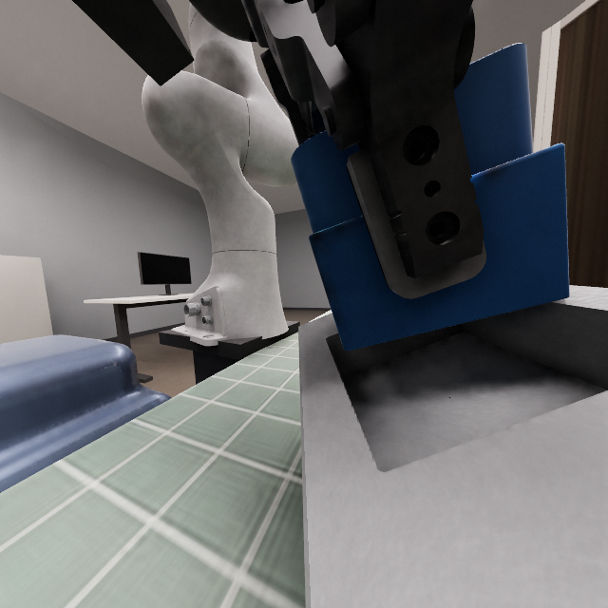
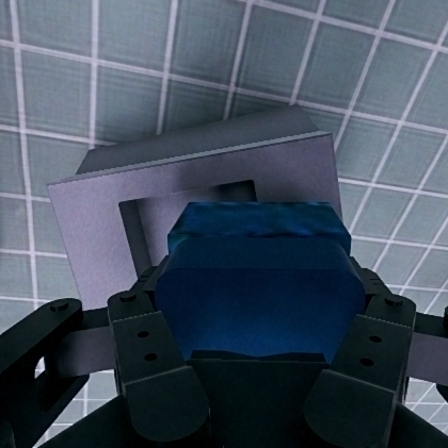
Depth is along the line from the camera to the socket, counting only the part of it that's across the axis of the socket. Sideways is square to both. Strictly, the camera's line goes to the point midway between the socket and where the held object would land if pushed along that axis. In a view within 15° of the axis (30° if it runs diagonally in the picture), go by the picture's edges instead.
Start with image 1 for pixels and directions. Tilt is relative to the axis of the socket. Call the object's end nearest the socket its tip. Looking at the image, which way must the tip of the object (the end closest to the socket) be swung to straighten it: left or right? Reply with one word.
right
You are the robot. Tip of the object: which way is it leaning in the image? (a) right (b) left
b
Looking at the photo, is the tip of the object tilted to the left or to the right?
To the left.
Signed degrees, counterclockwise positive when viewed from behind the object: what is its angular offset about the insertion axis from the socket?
-9
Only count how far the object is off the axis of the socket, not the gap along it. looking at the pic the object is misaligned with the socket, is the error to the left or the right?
to the left
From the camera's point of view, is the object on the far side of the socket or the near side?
The far side
